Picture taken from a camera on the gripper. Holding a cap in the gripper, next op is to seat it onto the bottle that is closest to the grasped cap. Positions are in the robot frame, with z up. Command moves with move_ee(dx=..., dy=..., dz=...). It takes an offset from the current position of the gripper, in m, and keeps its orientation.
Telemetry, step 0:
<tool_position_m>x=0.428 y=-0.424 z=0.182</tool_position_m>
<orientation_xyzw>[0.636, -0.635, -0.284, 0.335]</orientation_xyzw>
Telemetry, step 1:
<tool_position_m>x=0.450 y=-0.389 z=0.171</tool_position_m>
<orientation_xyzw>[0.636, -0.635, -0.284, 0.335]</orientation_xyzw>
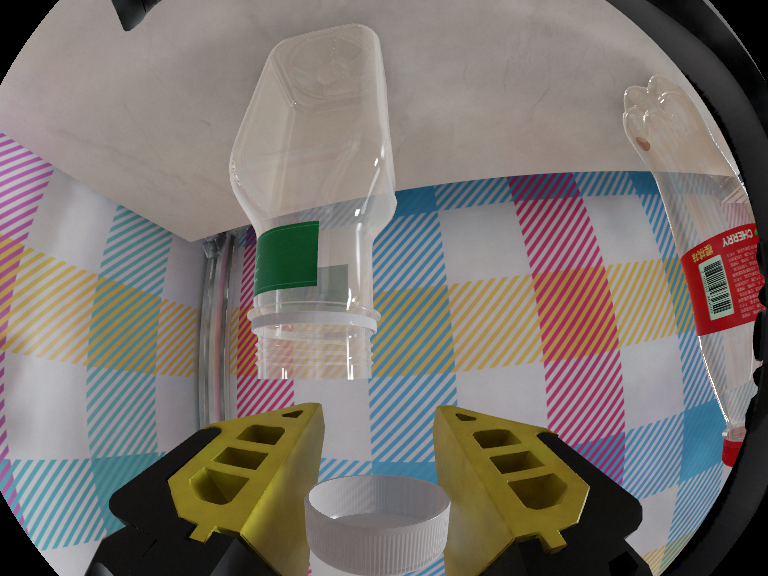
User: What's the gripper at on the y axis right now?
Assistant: -0.389
